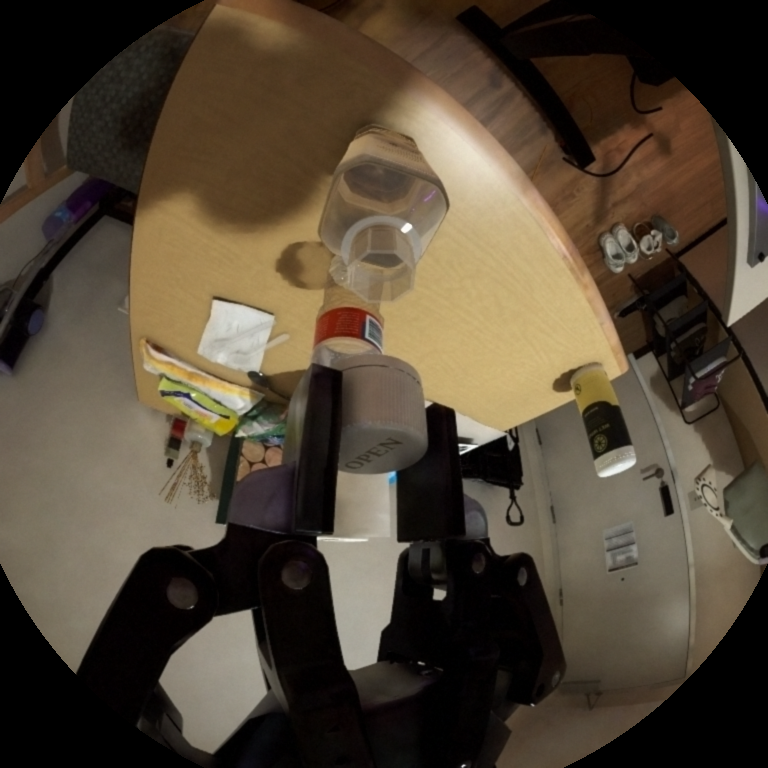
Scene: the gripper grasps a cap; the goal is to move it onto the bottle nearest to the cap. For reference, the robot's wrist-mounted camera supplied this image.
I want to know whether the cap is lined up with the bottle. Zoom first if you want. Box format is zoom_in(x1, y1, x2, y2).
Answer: zoom_in(240, 250, 530, 540)
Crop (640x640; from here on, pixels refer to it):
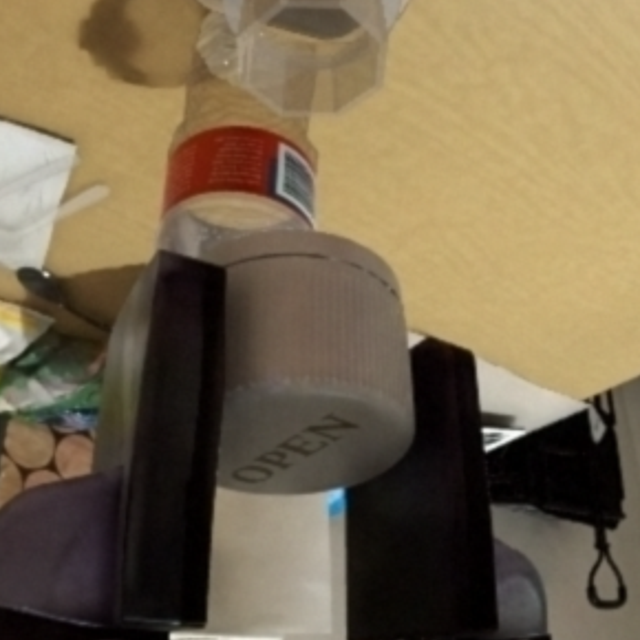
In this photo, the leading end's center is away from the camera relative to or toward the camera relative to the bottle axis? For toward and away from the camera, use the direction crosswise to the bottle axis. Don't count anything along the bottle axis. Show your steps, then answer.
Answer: Leading end at (286, 309), bottle at (312, 62)
Gap along the axis ≈ 40.4 mm
Pushed straight on, it lands at (291, 112)
Its miss has a component of 49.8 px away from the camera
Scale that way ≈ 4.6 px/mm
Offset = 49.8 / 4.6 = 10.8 mm
=> Away
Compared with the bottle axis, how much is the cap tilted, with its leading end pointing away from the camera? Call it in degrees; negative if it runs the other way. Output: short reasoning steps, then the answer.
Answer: Leading end at (286, 309)
20 mm back along its center line: (291, 444)
If it were straight, that would be at (283, 450)
The difference has a component of 5.6 px toward the camera
At about 2.84 px/mm, that's 5.6 / 2.84 = 2.0 mm
Its tail end leans asin(2.0 / 20) = 6° that way, so its leading end points away from the camera
=> 6
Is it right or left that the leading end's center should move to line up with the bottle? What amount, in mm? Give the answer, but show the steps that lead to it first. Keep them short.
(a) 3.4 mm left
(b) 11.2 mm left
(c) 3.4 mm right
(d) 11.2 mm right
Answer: Leading end at (286, 309), bottle at (312, 62)
Gap along the axis ≈ 40.4 mm
Pushed straight on, it lands at (291, 112)
Its miss has a component of 20.2 px left
Scale that way ≈ 5.95 px/mm
Offset = 20.2 / 5.95 = 3.4 mm
=> c
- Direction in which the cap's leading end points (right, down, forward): [-0.06, -0.78, 0.63]
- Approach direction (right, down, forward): [-0.01, -0.84, 0.55]
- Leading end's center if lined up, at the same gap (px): (313, 262)
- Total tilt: 6°
